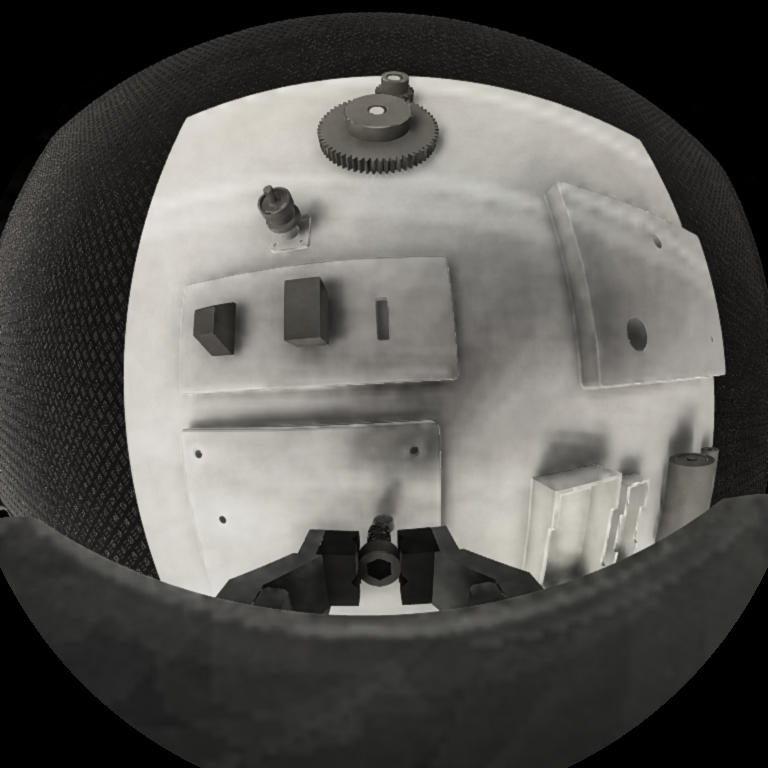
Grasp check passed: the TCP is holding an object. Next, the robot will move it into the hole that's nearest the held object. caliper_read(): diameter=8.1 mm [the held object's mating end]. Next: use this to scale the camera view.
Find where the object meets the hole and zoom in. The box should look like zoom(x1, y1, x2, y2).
zoom(340, 490, 440, 590)
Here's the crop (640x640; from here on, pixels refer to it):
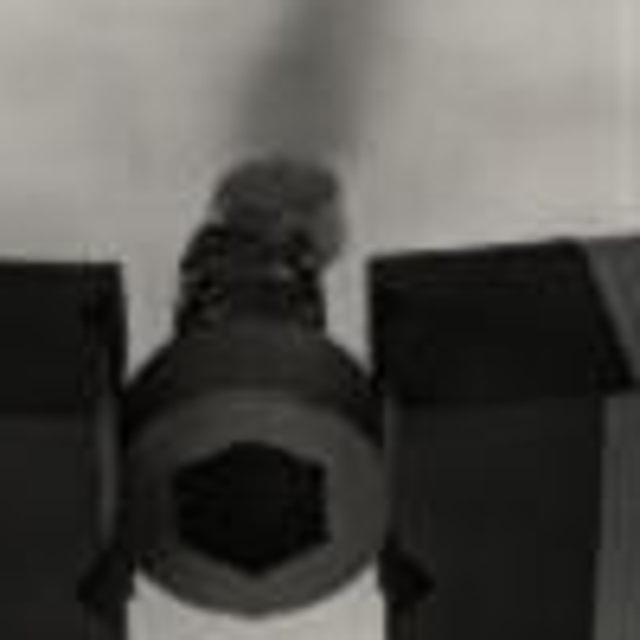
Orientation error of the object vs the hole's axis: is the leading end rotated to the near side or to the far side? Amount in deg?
4° to the far side
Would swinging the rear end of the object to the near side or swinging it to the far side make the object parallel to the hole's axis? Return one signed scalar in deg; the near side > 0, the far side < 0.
-4
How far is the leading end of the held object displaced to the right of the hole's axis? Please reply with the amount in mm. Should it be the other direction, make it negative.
-1.7
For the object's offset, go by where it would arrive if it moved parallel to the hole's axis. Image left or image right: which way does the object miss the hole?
Image left
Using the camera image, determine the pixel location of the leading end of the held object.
(250, 267)
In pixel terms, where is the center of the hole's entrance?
(278, 222)
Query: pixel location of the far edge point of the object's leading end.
(250, 329)
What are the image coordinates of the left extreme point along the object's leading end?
(178, 267)
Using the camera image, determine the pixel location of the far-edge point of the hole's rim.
(278, 285)
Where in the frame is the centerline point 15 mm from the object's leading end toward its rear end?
(251, 379)
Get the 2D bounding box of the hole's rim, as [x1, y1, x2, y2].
[204, 158, 350, 285]
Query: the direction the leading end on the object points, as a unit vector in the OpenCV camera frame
[-0.02, 0.10, 1.00]
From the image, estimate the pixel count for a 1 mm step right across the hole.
16.5
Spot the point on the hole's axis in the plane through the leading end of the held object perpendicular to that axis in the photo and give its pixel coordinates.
(279, 269)
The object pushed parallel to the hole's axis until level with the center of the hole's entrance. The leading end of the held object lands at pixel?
(250, 221)
